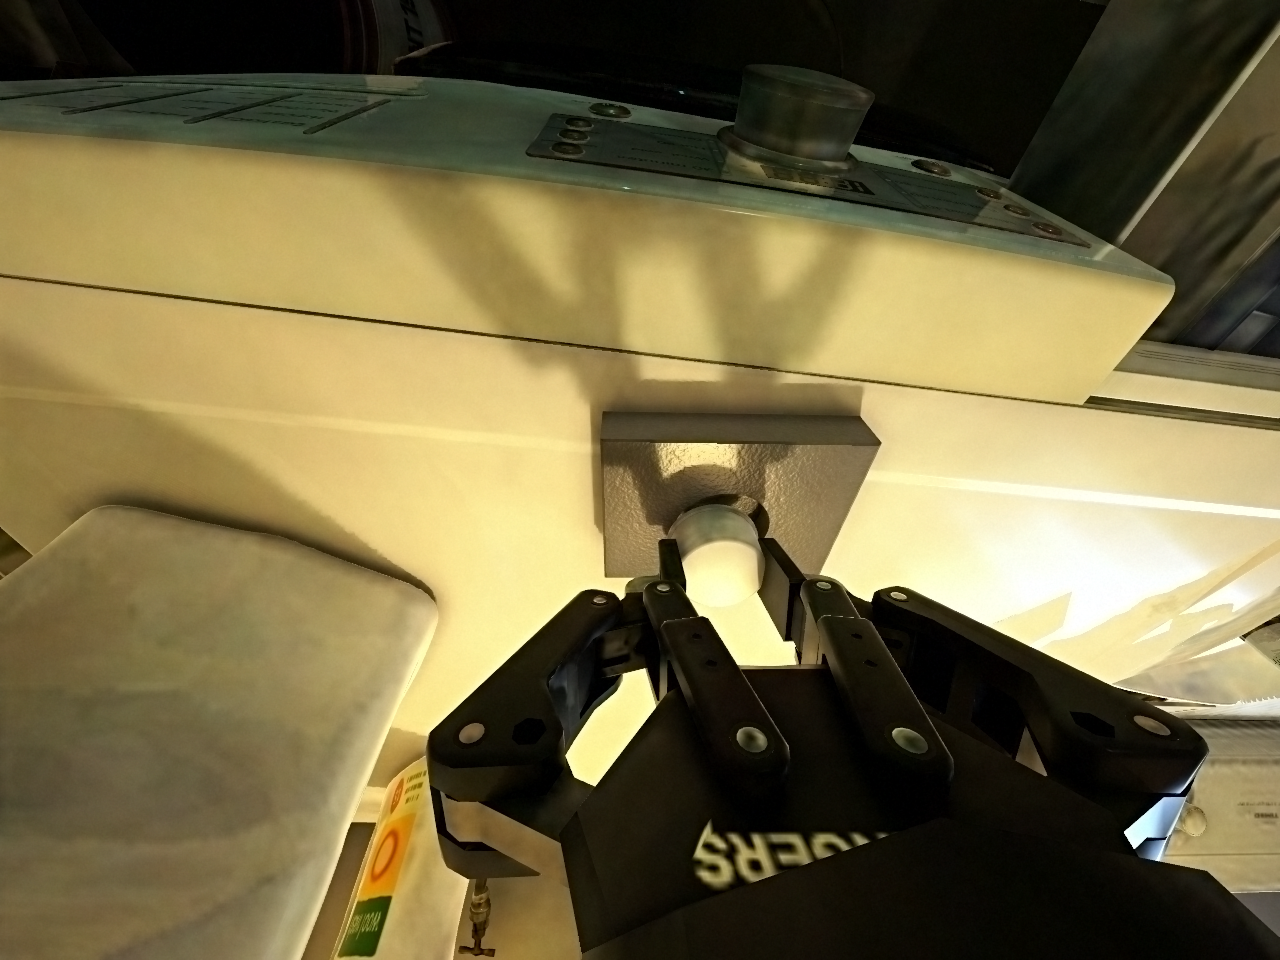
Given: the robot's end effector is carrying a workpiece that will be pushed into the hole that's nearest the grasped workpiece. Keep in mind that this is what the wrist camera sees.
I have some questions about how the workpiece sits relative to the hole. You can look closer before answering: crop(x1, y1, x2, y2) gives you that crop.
crop(590, 440, 800, 650)
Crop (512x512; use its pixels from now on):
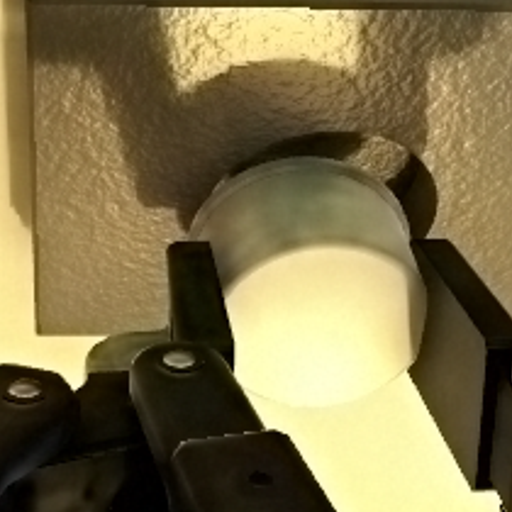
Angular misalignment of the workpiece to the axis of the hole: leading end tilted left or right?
Left
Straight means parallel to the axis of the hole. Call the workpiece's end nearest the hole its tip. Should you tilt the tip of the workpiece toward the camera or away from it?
toward
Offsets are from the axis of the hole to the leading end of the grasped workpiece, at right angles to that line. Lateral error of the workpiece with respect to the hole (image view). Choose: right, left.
Left
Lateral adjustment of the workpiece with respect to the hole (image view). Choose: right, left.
Right
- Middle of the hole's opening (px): (320, 217)
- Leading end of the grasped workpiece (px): (296, 248)
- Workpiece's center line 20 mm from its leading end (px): (317, 328)
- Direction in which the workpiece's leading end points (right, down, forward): [-0.01, -0.48, 0.87]
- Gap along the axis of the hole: 6.2 mm
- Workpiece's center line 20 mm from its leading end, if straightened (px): (316, 344)
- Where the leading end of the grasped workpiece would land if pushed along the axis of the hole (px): (291, 222)
